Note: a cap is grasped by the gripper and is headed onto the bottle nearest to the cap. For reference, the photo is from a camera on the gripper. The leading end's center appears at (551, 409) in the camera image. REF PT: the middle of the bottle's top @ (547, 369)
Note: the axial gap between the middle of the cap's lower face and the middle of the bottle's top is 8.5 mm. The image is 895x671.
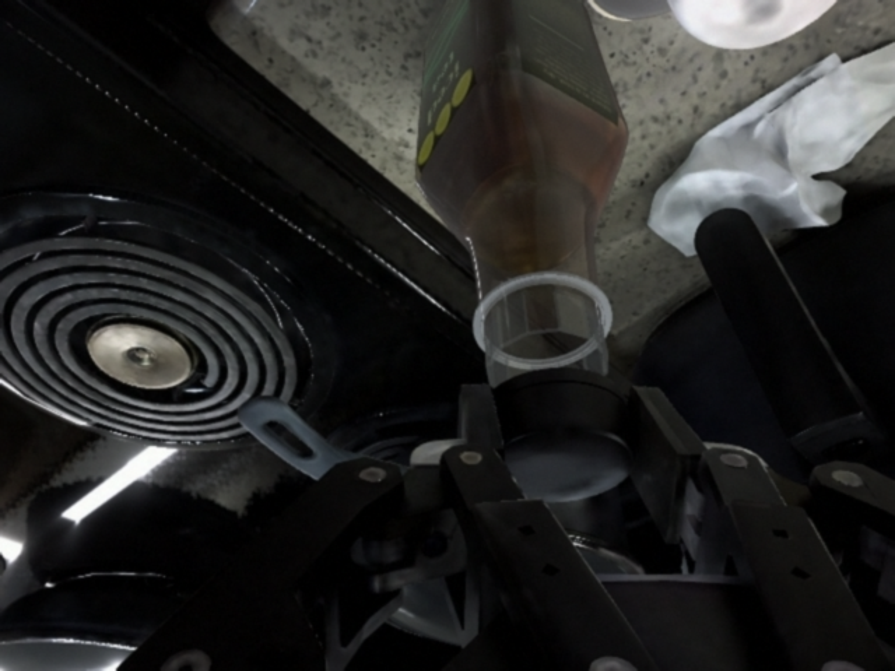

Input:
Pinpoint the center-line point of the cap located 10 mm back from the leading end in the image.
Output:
(556, 442)
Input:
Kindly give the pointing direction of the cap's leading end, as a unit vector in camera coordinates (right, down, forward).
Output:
[-0.01, -0.75, 0.66]
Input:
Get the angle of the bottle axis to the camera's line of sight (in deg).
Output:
51
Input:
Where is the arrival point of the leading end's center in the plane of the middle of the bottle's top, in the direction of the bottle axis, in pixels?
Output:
(548, 384)
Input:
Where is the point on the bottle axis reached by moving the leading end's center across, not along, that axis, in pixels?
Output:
(550, 394)
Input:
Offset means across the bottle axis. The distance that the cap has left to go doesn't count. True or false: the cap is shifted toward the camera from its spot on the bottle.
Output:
False
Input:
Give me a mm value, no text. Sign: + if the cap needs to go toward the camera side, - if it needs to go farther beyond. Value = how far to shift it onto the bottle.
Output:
7
